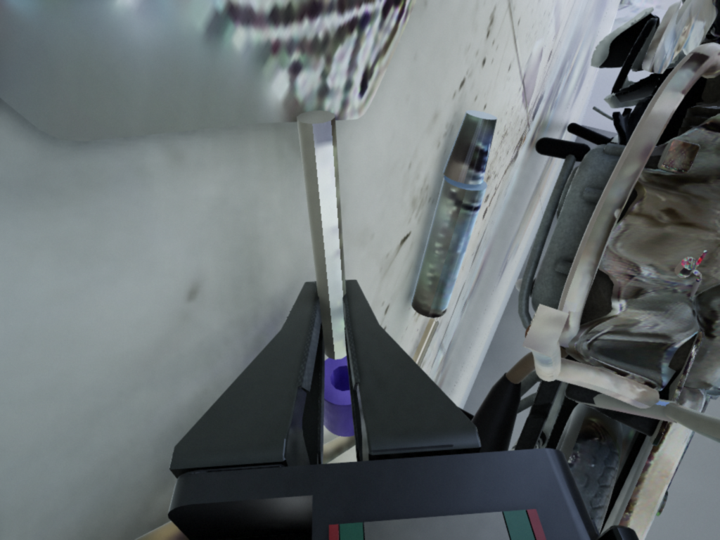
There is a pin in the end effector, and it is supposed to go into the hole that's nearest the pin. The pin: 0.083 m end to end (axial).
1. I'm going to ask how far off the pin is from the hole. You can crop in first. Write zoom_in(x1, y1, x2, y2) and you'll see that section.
zoom_in(260, 290, 410, 440)
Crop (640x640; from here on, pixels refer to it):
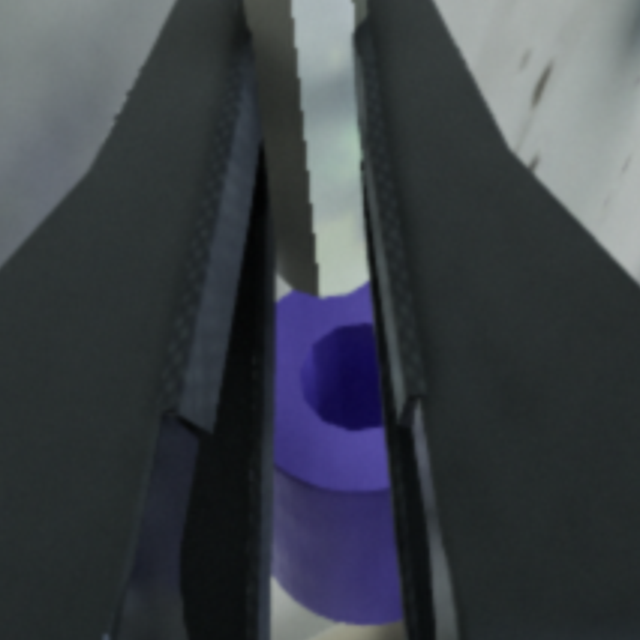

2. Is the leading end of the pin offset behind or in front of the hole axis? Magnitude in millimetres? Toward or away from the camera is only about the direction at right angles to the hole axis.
2.5 mm behind

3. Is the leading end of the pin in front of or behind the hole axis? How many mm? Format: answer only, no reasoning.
2.5 mm behind

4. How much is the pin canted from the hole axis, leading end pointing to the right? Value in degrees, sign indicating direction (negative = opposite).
0

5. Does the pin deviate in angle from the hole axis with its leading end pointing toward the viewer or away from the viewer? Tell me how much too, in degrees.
8° toward
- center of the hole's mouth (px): (359, 375)
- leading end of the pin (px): (327, 254)
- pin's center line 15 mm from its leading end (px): (316, 129)
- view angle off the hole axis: 29°
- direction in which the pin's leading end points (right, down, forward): [0.03, 0.78, 0.63]
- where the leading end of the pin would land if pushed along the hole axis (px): (335, 353)
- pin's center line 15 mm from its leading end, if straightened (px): (319, 149)
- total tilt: 8°
